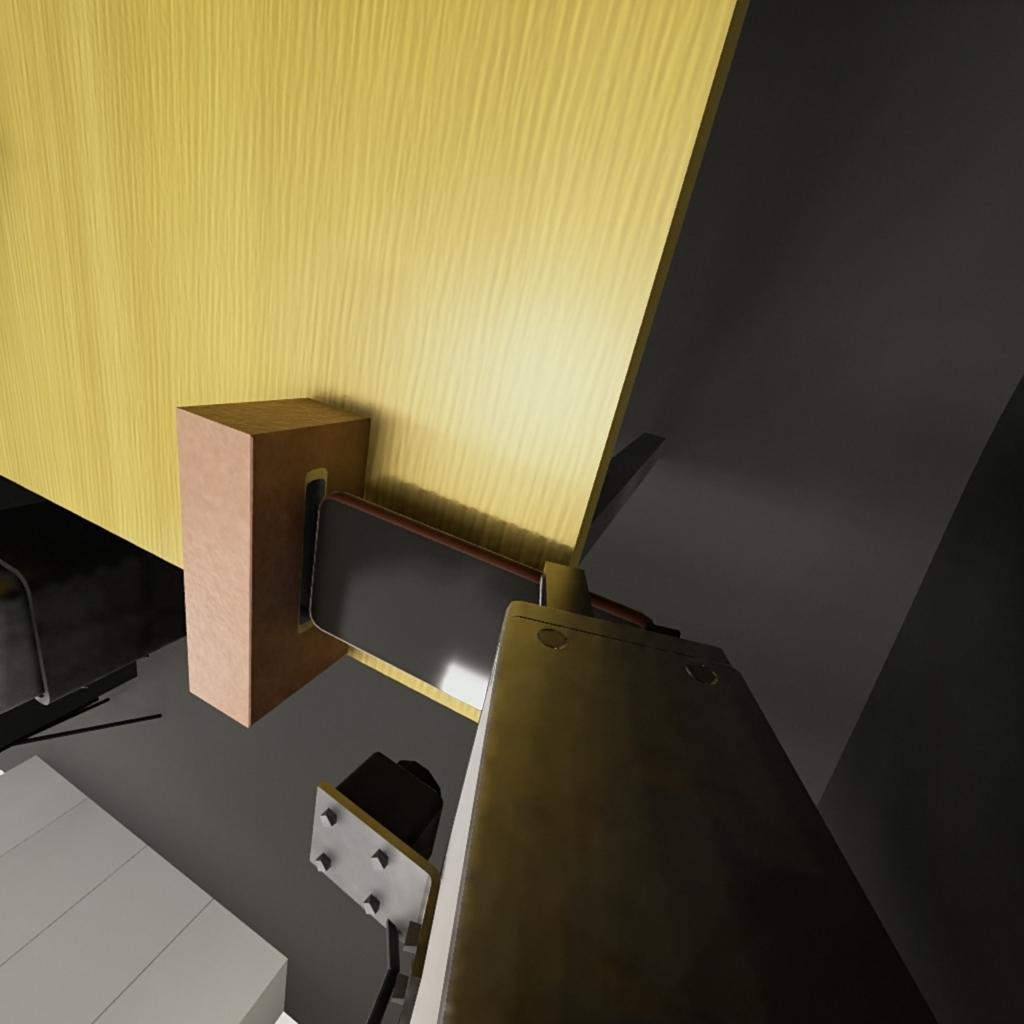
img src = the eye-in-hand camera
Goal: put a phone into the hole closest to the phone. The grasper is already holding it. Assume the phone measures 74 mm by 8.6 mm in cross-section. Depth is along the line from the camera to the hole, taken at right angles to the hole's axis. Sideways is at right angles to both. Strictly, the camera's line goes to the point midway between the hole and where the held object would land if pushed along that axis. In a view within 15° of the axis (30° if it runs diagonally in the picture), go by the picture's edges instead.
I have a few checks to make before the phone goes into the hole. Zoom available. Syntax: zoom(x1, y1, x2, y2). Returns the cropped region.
zoom(270, 410, 520, 660)
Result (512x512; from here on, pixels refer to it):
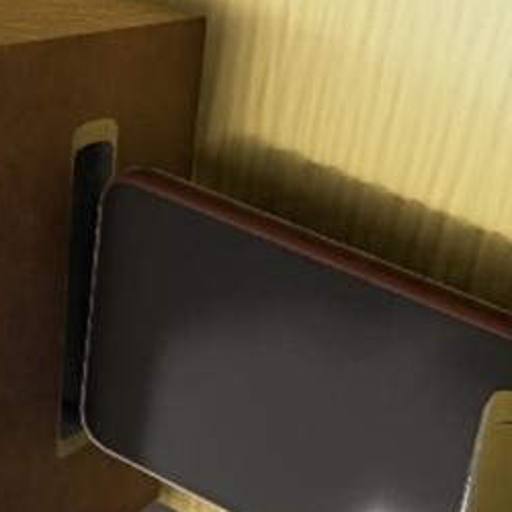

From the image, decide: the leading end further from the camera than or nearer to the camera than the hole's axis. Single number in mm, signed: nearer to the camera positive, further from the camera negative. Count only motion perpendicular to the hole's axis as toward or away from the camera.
-2.6

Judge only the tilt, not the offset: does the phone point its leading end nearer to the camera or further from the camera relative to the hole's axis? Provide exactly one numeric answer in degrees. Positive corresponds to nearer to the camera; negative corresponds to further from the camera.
2.0

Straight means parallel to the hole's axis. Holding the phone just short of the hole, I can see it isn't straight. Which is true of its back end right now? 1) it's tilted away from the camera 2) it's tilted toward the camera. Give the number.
1

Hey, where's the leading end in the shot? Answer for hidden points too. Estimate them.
[99, 302]

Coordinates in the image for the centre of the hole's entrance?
[85, 296]

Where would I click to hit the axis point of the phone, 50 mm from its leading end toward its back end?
[278, 384]

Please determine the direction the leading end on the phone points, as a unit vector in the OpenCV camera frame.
[-0.90, -0.34, 0.27]

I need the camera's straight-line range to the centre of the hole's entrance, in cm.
25.0 cm

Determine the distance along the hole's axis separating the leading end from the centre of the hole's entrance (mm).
2.0 mm

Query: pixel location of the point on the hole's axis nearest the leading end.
[92, 299]

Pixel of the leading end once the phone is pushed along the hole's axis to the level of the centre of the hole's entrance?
[92, 299]
